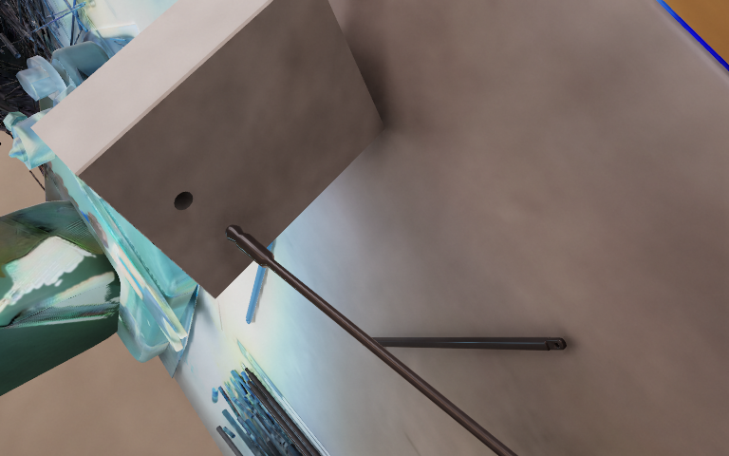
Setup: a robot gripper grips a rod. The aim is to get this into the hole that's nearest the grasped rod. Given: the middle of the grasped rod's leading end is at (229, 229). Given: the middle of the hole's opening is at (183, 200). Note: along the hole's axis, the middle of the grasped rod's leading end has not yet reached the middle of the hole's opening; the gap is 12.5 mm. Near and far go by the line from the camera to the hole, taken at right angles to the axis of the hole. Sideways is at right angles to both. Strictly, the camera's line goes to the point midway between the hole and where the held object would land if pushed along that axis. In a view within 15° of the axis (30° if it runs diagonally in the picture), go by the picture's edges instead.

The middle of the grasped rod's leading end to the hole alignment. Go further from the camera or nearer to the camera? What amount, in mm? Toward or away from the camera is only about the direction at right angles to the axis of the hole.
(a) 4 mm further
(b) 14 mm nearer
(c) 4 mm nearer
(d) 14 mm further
c
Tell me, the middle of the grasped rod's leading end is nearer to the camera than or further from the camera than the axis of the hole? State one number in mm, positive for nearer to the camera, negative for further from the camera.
-4
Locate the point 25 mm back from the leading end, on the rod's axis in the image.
(303, 289)
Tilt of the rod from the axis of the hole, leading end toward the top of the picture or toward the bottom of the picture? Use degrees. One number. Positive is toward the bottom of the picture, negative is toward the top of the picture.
2
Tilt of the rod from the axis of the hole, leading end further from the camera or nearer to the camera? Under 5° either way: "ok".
ok
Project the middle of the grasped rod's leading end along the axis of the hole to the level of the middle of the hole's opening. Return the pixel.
(199, 203)
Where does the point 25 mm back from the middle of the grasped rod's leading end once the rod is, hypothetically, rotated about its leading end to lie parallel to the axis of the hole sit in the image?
(299, 290)
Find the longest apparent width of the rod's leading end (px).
17 px
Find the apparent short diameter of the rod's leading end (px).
11 px
